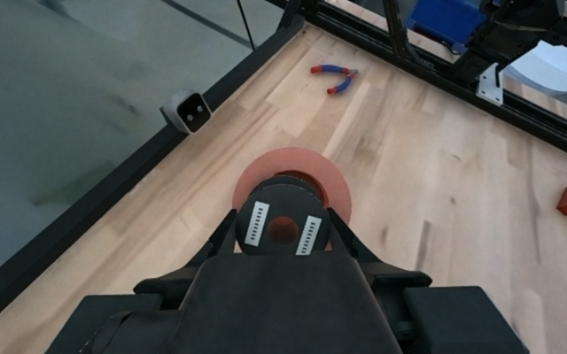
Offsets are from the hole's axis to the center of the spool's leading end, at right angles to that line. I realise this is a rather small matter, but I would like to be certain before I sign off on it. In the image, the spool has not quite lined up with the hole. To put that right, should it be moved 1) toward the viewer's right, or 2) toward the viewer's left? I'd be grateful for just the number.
1
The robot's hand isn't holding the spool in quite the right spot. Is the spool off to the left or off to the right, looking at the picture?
It's off to the left.
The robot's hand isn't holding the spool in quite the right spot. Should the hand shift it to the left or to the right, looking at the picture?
It should shift it to the right.
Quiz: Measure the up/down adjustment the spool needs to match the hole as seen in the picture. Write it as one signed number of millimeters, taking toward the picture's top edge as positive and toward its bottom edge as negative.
+4.5 mm
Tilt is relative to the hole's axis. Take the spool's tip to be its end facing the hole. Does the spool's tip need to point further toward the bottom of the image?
Yes
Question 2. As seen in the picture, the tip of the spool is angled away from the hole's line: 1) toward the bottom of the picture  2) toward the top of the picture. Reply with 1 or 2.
2
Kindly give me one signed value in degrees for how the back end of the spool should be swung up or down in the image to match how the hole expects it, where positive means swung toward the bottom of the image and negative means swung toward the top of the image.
-11°
